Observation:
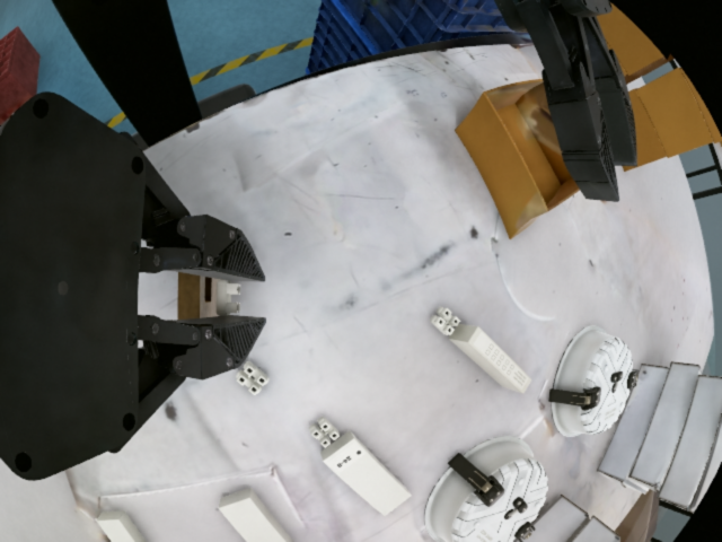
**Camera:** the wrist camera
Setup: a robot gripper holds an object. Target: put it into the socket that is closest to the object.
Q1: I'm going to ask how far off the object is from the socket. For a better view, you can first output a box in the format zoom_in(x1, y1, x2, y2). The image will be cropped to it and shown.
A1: zoom_in(150, 220, 270, 340)
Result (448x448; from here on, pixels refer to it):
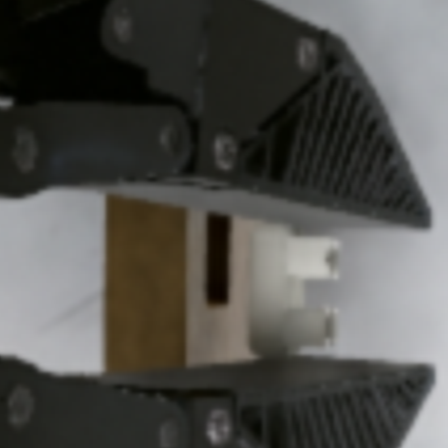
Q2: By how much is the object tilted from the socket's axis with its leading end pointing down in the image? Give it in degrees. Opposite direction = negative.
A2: -1
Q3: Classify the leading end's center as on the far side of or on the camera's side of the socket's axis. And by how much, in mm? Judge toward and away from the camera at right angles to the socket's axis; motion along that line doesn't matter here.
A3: Unclear from this view: somewhere between 10.0 mm to the camera's side and 5.0 mm to the far side. I'd look again from closer, or from another side.
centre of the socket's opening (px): [218, 235]
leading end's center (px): [255, 290]
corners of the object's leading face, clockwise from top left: [247, 222], [266, 229], [263, 352], [244, 356]
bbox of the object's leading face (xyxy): [244, 222, 266, 356]
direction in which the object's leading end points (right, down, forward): [-0.97, -0.03, -0.25]
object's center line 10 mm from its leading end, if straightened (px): [310, 291]
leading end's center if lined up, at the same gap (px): [259, 236]
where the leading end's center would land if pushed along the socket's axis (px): [213, 289]
